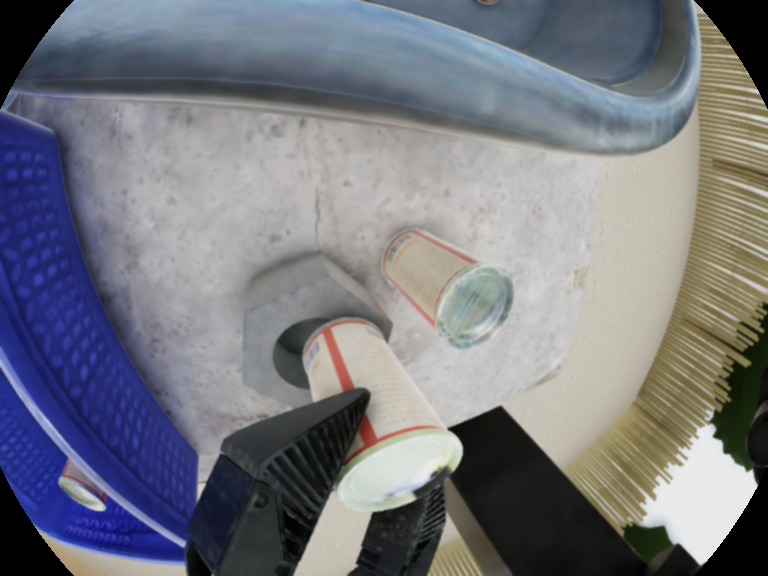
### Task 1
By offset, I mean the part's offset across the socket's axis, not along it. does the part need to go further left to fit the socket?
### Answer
yes
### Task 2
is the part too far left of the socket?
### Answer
no
